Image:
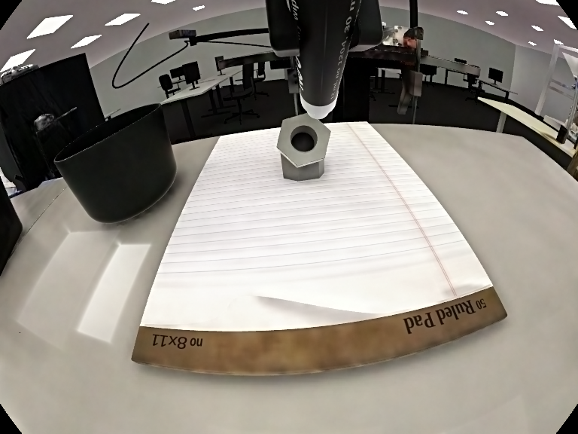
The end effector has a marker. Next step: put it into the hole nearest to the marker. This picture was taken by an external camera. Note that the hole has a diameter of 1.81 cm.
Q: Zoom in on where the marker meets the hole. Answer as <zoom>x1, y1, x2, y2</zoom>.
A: <zoom>220, 30, 360, 170</zoom>
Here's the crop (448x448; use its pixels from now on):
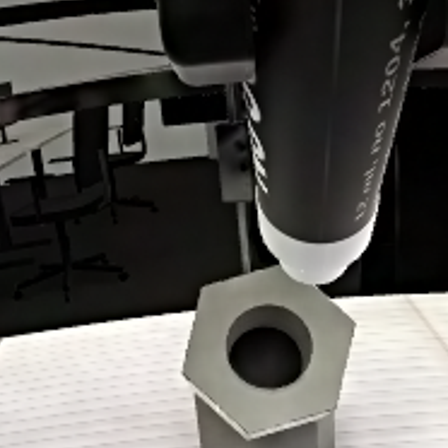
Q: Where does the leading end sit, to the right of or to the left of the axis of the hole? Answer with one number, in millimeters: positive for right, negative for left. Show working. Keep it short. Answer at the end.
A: Leading end at (313, 251), hole at (269, 346)
Gap along the axis ≈ 34.0 mm
Pushed straight in, it lands at (298, 294)
Its miss has a component of 30.1 px right
Scale that way ≈ 4.8 px/mm
Offset = 30.1 / 4.8 = 6.3 mm
Answer: 6.3
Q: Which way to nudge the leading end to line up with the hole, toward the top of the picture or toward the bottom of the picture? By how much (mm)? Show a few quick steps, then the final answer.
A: Leading end at (313, 251), hole at (269, 346)
Gap along the axis ≈ 34.0 mm
Pushed straight in, it lands at (298, 294)
Its miss has a component of 52.1 px toward the top of the picture
Scale that way ≈ 4.62 px/mm
Offset = 52.1 / 4.62 = 11.3 mm
Answer: down, 11.3 mm
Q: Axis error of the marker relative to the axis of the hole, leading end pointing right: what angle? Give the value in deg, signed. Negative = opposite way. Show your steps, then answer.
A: Leading end at (313, 251)
50 mm back along its center line: (323, 86)
If it were straight, that would be at (357, 128)
The difference has a component of 31.5 px left
At about 9.6 px/mm, that's 31.5 / 9.6 = 3.3 mm
Its rear end leans asin(3.3 / 50) = 4° that way, so its leading end points right
Answer: 4
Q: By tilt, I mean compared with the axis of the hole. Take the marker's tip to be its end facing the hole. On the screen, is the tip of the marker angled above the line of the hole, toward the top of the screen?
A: No
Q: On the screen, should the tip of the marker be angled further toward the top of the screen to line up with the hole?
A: Yes
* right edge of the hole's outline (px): (312, 347)
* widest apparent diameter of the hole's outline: 87 px
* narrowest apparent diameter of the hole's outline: 84 px
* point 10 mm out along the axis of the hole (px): (271, 338)
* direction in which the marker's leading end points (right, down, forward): [0.09, -0.08, 0.99]
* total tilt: 7 deg
